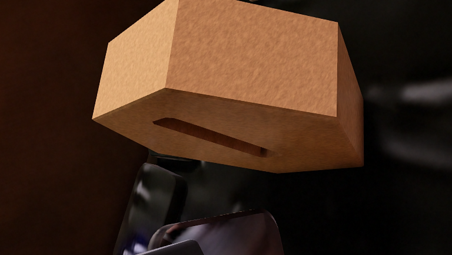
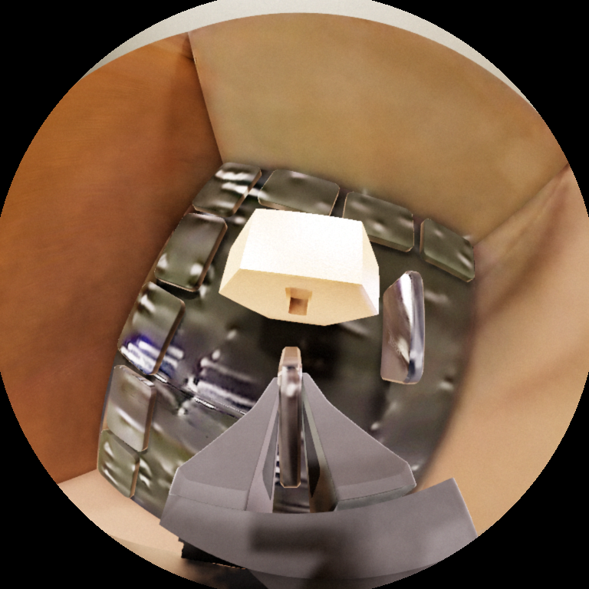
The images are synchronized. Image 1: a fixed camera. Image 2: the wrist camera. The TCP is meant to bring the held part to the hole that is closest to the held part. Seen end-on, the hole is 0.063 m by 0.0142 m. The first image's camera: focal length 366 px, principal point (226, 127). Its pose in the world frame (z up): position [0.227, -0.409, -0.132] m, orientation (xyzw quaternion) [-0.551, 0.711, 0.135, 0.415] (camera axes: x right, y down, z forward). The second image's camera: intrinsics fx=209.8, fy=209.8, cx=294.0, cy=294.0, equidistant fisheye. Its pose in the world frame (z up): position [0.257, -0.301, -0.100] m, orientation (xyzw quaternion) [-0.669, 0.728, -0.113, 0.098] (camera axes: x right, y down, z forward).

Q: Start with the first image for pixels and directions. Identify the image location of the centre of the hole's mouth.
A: (223, 140)
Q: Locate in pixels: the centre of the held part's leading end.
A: (216, 215)
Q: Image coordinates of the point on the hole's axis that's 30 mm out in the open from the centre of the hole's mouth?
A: (215, 214)
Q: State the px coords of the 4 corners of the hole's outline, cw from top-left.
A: (149, 122), (169, 116), (285, 155), (262, 158)
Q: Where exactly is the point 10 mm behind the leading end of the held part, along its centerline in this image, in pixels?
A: (220, 241)
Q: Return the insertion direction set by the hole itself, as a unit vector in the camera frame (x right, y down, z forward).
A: [0.10, -0.95, 0.29]
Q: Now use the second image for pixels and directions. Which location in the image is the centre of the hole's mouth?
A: (298, 304)
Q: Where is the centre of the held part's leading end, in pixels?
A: (290, 353)
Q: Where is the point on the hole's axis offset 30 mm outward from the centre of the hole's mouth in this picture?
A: (291, 352)
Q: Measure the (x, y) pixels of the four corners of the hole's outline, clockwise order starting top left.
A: (284, 286), (314, 290), (306, 316), (288, 313)
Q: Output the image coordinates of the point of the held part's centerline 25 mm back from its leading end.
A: (291, 391)
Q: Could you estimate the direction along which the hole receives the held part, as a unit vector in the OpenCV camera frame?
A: [0.14, -0.95, 0.29]
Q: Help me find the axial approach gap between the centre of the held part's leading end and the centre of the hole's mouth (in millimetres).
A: 30.5
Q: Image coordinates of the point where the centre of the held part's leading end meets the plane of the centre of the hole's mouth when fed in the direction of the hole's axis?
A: (297, 304)
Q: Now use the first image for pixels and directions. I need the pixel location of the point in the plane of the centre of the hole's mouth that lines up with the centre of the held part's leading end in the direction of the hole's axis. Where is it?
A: (224, 140)
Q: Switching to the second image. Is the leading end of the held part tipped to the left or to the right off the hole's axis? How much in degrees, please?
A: 8 degrees left
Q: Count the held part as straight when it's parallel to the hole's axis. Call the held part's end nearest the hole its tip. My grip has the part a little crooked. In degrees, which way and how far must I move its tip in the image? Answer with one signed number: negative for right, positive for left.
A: -8°
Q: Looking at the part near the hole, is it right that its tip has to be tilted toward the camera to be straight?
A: No
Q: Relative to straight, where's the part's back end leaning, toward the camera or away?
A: It's leaning away from the camera.
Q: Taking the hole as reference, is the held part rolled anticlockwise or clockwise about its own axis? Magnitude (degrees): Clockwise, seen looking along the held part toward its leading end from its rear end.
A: 1 degree clockwise
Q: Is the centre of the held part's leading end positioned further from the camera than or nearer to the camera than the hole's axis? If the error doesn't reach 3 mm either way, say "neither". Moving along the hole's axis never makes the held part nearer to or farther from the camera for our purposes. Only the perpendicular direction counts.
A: neither
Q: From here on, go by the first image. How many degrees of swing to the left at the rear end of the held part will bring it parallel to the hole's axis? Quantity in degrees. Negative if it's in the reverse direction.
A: +16
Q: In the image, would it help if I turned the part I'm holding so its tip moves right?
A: Yes
